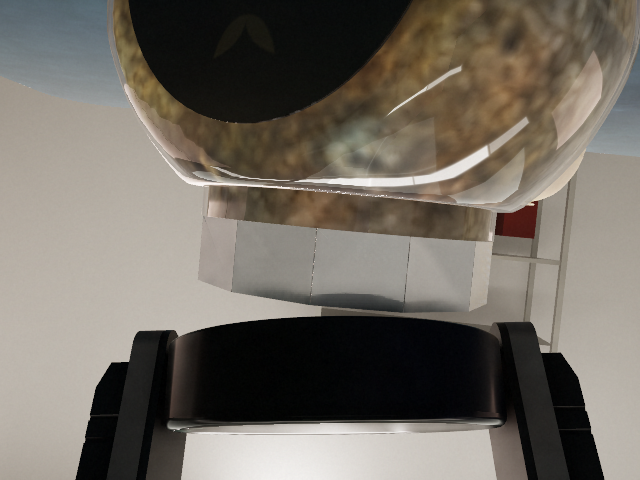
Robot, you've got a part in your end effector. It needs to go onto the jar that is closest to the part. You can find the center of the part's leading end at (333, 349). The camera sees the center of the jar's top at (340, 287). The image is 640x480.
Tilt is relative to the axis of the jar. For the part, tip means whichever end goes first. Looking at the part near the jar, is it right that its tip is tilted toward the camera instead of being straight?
No
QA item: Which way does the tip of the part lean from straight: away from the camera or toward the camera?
The tip leans 22° away from the camera.
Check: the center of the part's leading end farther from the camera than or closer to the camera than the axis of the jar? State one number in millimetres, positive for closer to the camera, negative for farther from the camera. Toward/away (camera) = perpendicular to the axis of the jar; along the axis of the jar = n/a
3
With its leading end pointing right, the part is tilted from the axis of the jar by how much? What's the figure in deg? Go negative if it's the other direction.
-7
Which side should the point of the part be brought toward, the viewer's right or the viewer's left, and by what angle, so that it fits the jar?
The viewer's right, 7°
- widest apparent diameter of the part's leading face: 328 px
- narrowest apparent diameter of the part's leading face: 54 px
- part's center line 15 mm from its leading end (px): (334, 428)
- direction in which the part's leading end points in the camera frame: [-0.01, -0.94, 0.33]
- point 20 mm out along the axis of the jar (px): (331, 385)
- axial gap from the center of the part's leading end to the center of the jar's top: 12 mm
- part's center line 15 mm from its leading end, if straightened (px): (326, 424)
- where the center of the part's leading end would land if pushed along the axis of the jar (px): (339, 288)
